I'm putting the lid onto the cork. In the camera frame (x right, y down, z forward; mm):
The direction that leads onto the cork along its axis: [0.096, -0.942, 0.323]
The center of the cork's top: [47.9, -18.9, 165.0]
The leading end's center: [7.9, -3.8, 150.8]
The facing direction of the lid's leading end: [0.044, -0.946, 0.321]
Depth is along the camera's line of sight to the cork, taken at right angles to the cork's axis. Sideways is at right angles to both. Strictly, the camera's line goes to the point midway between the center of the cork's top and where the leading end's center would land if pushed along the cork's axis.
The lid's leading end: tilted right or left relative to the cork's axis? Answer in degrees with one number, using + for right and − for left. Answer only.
-3.0
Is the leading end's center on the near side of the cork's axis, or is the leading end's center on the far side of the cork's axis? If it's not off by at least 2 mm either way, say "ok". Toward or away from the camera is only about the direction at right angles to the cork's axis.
near side
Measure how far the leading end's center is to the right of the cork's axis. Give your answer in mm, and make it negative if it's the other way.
-36.3
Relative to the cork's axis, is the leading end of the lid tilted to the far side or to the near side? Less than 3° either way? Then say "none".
none
